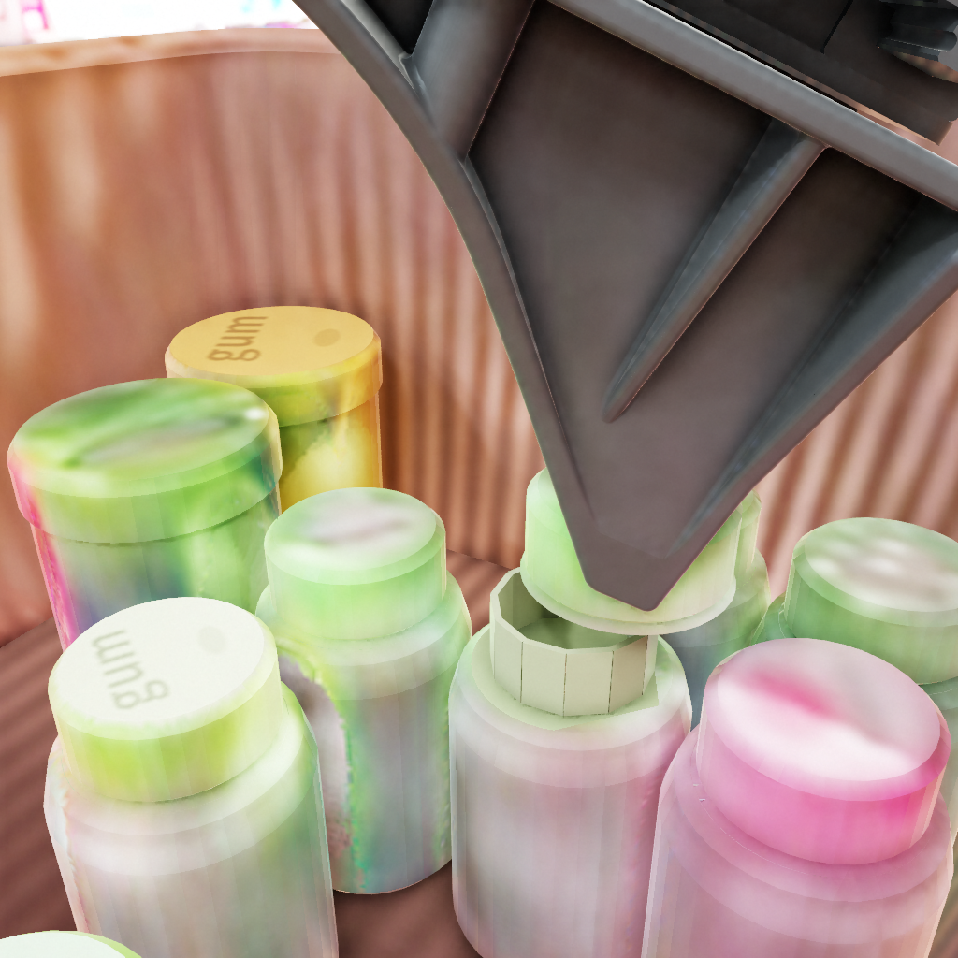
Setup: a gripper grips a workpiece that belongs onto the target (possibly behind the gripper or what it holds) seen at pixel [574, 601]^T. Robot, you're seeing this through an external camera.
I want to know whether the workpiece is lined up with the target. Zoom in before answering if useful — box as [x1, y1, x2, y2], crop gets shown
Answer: [380, 330, 860, 810]
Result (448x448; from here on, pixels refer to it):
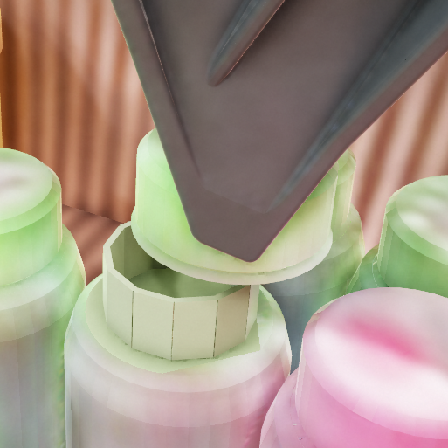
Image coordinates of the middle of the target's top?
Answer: [181, 253]
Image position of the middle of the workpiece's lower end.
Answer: [230, 224]
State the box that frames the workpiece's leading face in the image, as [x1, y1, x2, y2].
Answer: [130, 174, 332, 285]
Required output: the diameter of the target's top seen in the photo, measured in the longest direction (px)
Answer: 158 px
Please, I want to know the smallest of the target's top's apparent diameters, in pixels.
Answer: 91 px
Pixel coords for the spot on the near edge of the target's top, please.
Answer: [176, 302]
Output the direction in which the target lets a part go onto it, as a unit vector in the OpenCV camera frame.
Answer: [0.00, 0.88, 0.47]
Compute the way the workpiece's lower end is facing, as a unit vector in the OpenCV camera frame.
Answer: [0.00, 0.88, 0.47]
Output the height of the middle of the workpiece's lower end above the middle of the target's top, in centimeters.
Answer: 0.8 cm
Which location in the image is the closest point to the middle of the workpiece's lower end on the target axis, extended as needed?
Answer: [183, 220]
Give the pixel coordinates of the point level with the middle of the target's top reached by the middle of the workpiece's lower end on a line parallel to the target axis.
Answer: [227, 258]
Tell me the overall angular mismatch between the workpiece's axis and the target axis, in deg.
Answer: 0°
